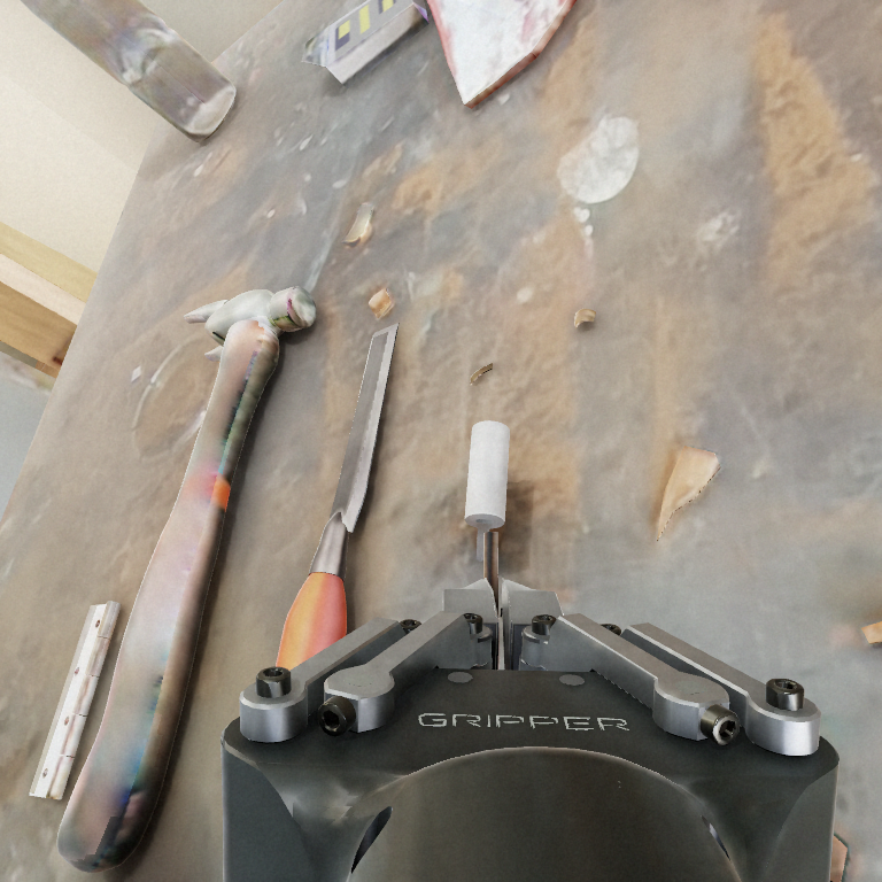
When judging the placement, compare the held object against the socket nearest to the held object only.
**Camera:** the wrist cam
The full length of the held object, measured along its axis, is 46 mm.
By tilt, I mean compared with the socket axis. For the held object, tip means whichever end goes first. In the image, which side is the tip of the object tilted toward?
Left
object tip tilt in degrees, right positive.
-4
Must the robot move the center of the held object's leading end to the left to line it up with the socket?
yes
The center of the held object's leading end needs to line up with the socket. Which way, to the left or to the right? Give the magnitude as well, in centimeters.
left, 0.22 cm
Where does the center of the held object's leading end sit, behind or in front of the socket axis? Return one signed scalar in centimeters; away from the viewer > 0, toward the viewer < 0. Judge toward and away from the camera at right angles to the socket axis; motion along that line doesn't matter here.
+0.01
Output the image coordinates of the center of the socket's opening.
[484, 521]
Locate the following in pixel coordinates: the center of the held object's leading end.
[490, 532]
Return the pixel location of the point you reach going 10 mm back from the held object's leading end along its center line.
[491, 563]
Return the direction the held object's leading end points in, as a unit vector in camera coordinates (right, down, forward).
[0.02, -0.88, 0.48]
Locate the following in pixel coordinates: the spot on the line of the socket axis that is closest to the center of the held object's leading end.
[483, 532]
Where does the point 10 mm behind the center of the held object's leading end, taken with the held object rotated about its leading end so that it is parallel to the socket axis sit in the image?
[488, 563]
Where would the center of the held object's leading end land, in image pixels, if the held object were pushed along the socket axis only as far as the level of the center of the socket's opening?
[491, 522]
